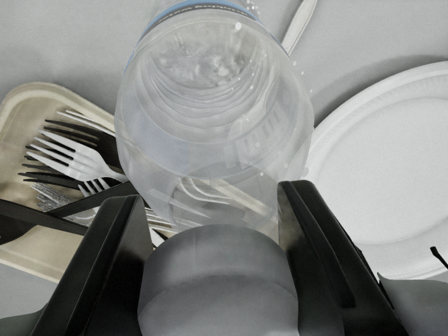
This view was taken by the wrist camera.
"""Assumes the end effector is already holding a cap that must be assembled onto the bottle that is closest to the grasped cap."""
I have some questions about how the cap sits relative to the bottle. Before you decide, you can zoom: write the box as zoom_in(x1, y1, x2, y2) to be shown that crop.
zoom_in(140, 106, 370, 336)
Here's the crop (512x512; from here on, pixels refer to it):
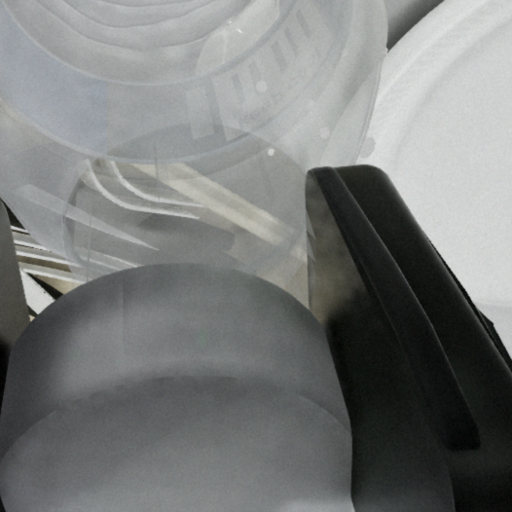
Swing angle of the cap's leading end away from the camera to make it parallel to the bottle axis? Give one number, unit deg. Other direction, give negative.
0
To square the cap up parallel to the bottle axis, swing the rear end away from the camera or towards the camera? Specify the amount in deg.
0°
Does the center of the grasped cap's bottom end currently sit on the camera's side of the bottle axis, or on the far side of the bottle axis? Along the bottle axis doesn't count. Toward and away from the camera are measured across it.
far side
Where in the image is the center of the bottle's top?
(198, 296)
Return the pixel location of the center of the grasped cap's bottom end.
(170, 379)
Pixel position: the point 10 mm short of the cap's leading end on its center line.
(177, 480)
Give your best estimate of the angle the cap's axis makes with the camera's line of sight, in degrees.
50°
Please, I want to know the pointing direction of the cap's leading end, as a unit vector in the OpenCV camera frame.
[-0.08, -0.55, 0.83]
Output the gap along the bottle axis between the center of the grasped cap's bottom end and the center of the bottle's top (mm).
2.6 mm
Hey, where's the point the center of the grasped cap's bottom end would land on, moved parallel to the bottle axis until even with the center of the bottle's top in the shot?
(168, 357)
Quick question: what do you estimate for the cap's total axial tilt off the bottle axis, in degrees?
1°
